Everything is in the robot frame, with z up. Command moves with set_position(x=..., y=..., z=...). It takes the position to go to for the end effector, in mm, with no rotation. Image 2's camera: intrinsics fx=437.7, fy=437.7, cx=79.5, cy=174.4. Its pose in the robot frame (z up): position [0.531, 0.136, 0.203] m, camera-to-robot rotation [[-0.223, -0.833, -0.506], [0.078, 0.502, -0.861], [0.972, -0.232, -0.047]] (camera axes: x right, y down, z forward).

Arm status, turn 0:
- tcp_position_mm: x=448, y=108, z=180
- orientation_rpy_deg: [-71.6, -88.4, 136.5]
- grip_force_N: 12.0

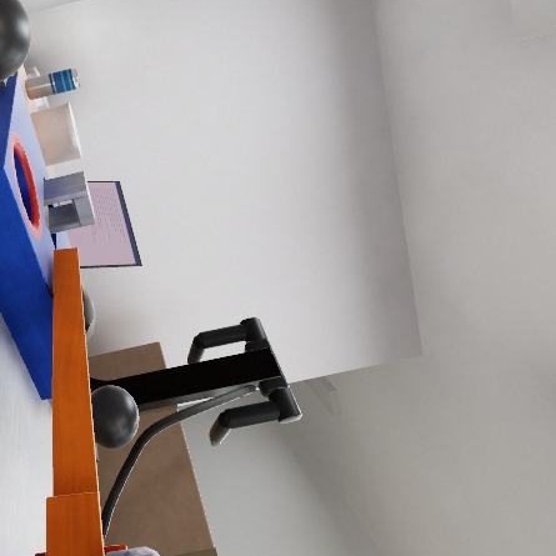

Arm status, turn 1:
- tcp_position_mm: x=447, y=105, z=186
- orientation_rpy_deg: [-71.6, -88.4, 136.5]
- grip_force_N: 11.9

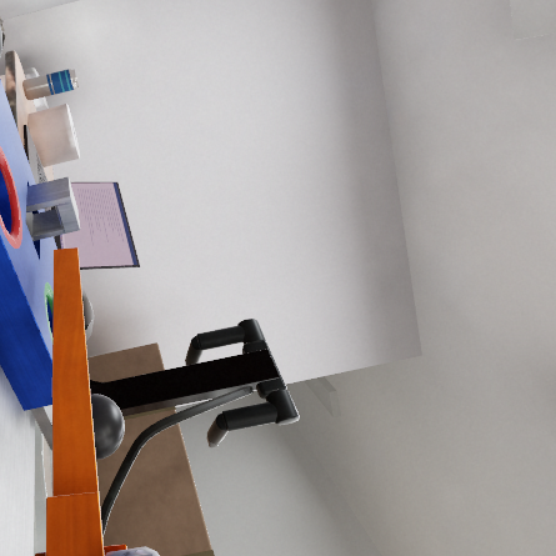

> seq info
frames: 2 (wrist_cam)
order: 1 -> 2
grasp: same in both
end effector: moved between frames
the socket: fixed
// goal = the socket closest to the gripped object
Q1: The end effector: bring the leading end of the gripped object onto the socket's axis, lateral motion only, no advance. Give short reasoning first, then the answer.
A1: Now at x=447, y=105, z=186
Move by x=1, y=0, z=-7
x: 447 + 1 = 448
y: 105 + 0 = 105
z: 186 - 7 = 179
So: set_position(x=448, y=105, z=179)
